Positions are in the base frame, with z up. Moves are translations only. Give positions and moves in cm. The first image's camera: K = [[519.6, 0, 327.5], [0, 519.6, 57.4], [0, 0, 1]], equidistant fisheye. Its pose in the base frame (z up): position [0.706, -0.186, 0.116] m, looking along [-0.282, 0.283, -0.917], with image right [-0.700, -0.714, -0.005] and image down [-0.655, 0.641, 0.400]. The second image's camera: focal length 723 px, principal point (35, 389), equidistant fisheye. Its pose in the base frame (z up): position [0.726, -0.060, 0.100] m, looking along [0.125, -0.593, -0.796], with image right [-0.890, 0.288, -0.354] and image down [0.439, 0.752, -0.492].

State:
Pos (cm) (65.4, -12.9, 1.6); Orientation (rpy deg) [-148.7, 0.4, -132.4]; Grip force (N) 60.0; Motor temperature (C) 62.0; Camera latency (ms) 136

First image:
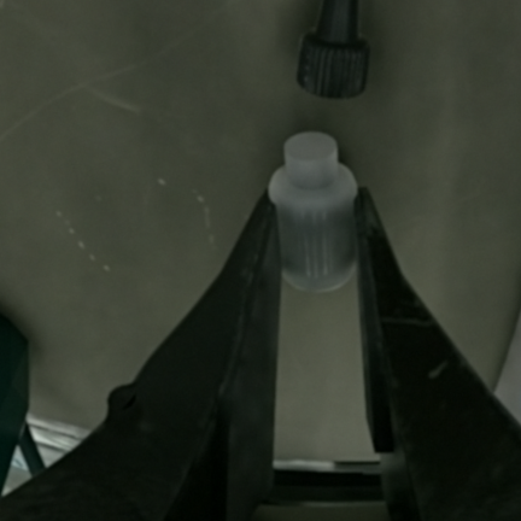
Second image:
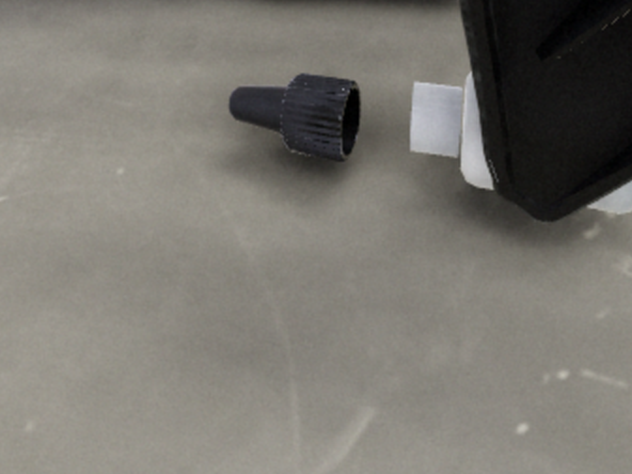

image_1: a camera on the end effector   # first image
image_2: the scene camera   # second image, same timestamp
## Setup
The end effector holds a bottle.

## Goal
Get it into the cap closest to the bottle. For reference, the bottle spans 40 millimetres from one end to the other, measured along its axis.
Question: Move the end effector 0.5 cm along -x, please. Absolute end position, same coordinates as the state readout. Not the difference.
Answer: (64.9, -12.9, 1.6)
